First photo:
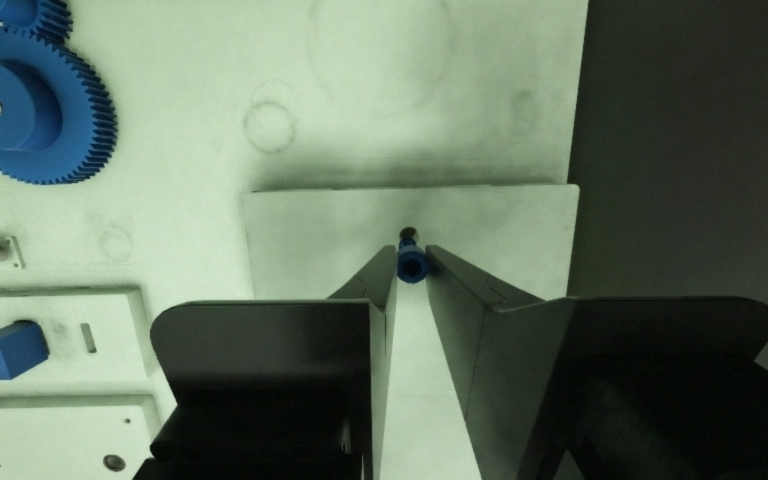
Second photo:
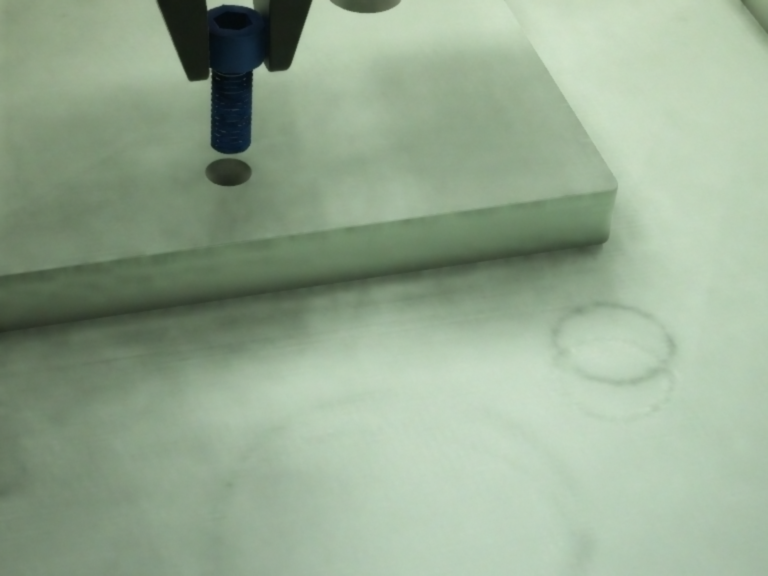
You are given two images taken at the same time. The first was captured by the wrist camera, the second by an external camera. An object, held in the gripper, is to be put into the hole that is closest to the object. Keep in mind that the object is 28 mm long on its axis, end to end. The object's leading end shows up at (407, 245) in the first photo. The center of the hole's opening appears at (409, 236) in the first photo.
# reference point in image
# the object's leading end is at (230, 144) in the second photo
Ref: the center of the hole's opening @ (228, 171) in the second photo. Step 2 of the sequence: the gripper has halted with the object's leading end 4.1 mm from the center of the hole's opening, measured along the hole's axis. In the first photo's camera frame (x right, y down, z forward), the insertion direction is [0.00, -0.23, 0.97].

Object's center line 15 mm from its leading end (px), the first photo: (409, 256)
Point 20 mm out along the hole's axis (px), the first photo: (413, 247)
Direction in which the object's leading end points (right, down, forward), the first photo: [0.02, -0.26, 0.96]
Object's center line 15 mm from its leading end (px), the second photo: (232, 79)
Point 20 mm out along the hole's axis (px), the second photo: (228, 87)
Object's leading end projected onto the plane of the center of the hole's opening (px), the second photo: (230, 161)
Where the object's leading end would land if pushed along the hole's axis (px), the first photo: (406, 243)
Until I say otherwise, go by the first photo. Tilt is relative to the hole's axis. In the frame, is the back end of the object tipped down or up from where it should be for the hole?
down
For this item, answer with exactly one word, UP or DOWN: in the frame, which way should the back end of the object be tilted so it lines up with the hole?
UP
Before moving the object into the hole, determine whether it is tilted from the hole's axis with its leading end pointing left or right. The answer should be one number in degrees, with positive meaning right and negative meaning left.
1.2
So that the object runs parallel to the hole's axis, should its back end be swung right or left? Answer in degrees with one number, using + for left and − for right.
-1.2
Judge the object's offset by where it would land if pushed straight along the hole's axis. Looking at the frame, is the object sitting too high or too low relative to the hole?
Too low
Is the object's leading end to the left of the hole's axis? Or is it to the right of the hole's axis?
Left
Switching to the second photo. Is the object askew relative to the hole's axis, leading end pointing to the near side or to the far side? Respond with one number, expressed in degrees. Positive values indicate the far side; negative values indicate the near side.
-2.1
